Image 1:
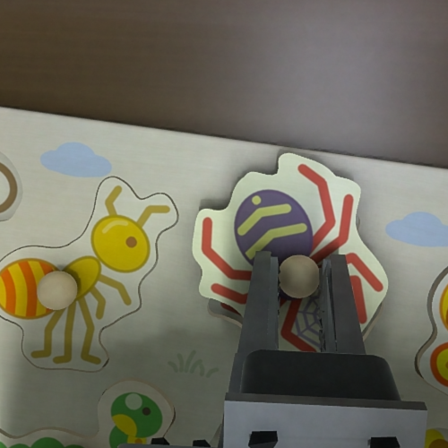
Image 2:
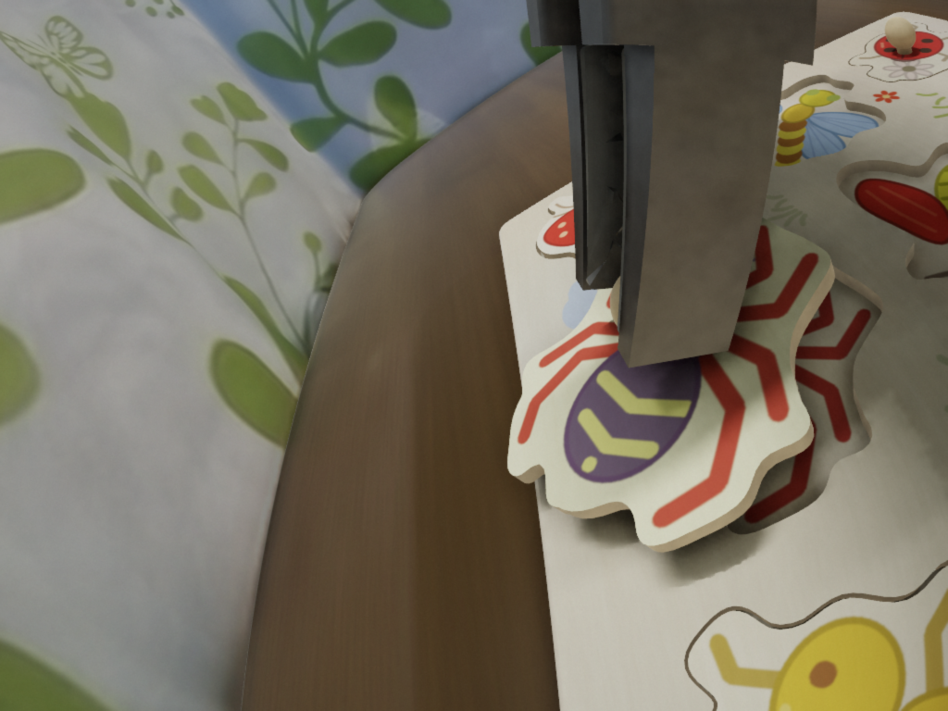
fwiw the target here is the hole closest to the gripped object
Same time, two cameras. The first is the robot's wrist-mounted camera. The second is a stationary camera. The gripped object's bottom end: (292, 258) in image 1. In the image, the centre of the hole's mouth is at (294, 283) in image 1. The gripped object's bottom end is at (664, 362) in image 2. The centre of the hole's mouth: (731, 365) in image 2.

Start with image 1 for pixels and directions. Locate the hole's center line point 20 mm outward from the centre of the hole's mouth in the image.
(295, 302)

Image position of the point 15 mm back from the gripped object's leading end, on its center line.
(294, 265)

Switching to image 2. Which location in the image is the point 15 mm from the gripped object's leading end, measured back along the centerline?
(620, 307)

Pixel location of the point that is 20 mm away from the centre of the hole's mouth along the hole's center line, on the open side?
(703, 290)

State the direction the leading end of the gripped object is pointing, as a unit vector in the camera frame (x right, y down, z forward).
[0.68, 0.56, 0.48]

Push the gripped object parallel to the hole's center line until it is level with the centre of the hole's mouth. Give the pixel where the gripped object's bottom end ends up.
(684, 401)

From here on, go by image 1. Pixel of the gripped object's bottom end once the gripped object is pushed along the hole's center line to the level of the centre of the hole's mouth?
(291, 249)

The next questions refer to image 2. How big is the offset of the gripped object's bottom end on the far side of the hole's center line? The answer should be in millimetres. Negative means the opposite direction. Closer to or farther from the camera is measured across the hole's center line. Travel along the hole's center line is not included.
-3.4

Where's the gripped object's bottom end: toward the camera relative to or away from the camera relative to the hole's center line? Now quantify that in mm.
toward, 3.4 mm

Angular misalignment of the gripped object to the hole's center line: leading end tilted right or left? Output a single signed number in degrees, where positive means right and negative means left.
+7

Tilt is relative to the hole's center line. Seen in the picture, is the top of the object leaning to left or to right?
left

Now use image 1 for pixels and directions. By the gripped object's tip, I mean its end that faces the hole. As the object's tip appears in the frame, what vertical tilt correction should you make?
Tip tilted up

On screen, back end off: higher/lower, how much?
Higher, 7°

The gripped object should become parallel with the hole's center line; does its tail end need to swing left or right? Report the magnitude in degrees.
left, 1°
